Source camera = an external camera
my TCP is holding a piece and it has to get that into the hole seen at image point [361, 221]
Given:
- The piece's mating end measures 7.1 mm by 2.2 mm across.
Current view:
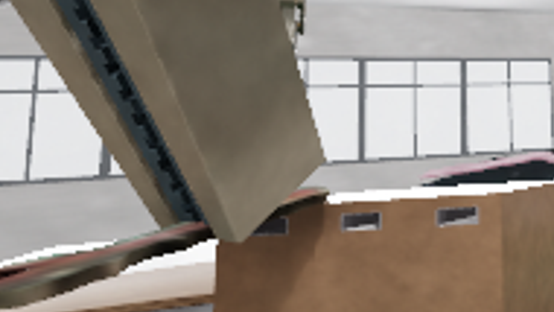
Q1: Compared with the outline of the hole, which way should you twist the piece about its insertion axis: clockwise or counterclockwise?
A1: Twist it counterclockwise.
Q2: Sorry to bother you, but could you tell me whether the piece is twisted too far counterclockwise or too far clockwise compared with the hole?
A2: Clockwise
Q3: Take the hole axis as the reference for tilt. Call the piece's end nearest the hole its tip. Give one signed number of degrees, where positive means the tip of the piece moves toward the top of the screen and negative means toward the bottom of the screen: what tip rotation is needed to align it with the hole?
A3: -7.5
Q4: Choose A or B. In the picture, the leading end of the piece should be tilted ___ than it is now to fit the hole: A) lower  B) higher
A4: A
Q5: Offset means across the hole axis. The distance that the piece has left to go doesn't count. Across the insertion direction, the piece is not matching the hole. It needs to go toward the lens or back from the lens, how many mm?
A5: Toward the lens, 5.6 mm.
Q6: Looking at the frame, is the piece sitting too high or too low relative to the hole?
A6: Too high
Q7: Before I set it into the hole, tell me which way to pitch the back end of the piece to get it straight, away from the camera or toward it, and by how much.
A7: Toward the camera by 3.2°
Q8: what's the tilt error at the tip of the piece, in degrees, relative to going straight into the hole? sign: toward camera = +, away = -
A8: +3.2°
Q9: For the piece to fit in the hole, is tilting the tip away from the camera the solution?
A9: Yes
